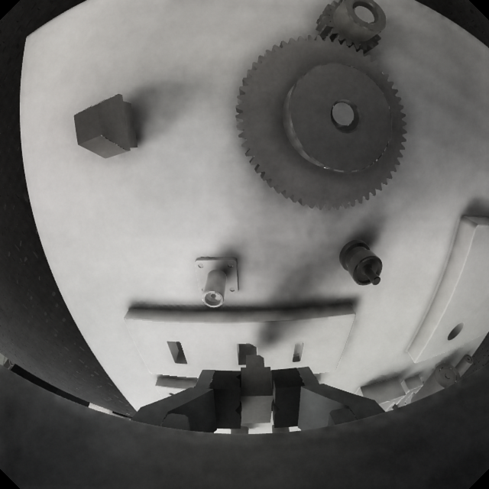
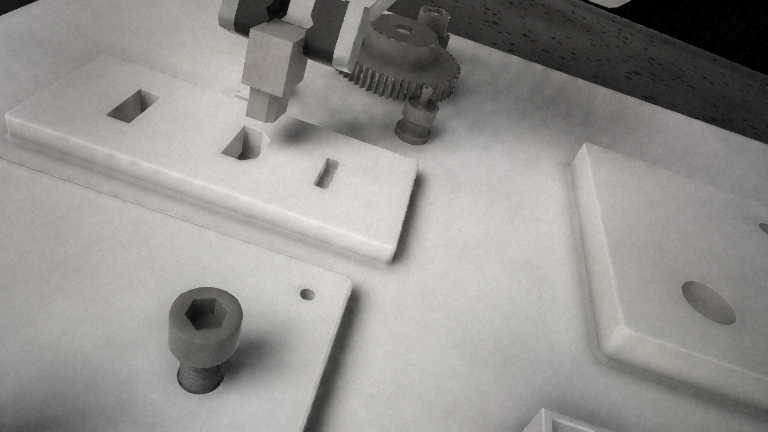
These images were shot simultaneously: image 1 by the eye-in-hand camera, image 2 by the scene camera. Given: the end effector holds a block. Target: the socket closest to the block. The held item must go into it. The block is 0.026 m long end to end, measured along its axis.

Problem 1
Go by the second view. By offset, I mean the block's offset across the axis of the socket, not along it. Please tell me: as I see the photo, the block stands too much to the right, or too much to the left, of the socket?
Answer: Too much to the right
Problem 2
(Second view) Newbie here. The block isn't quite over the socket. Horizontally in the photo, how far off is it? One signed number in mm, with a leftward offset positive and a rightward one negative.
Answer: -4.6 mm
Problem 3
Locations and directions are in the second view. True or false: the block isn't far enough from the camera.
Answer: False
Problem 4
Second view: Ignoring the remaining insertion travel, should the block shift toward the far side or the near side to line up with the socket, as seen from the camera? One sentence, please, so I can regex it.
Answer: It should shift toward the near side.
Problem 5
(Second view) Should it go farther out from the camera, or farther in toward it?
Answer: Farther in toward the camera, 2.7 mm.
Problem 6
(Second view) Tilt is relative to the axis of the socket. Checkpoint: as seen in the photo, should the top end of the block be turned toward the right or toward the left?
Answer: left
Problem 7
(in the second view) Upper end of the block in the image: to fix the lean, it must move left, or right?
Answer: left
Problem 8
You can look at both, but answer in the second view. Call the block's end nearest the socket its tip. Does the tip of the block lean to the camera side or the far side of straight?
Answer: It leans to the camera side, by 9°.
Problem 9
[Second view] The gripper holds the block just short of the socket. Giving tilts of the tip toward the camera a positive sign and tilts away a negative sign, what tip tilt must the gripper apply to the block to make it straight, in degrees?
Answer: -9°
